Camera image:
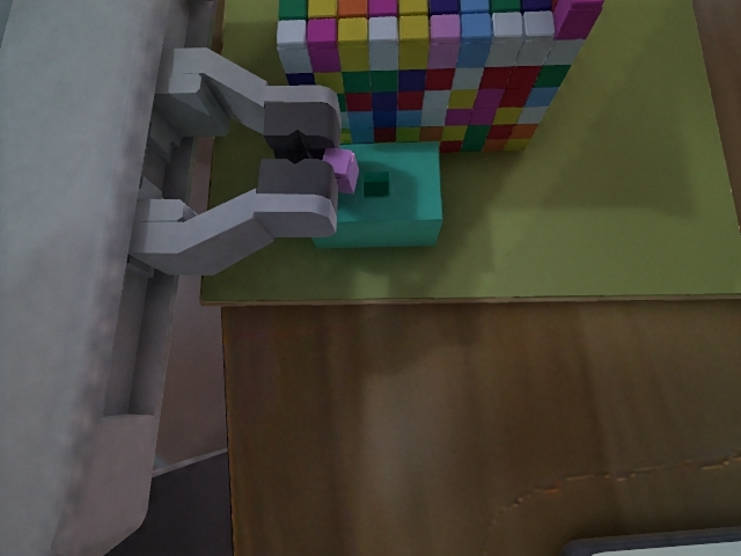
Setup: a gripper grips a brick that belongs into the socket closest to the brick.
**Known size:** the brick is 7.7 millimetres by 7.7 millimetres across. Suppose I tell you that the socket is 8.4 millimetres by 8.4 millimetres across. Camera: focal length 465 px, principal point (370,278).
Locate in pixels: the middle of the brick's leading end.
(343,180)
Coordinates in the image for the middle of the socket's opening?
(375,184)
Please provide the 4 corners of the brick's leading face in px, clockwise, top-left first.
(333,166), (359,169), (353,194), (327,190)
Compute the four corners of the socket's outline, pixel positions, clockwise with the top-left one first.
(362,172), (388,171), (389,196), (362,196)
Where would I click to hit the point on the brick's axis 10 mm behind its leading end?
(336,163)
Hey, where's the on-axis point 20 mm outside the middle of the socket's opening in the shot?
(373,151)
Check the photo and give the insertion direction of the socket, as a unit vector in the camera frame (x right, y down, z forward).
[0.04, 0.24, 0.97]
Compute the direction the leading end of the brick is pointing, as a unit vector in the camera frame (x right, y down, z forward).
[0.12, 0.25, 0.96]
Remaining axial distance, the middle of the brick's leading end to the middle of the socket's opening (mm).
13 mm
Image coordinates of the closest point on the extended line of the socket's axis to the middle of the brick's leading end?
(374,164)
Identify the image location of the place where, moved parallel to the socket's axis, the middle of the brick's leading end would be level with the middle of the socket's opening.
(347,198)
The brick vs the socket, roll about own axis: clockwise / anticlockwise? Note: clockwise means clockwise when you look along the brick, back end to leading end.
Clockwise
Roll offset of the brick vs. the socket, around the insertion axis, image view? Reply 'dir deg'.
cw 12
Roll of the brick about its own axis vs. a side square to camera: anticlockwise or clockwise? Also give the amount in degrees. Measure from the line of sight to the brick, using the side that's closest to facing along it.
31 degrees clockwise
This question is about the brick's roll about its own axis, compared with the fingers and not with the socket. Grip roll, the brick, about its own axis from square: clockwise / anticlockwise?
Clockwise
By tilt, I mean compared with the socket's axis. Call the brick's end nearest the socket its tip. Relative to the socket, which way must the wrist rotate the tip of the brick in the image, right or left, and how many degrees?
Left, 4 degrees
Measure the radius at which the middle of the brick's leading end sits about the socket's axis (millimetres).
10
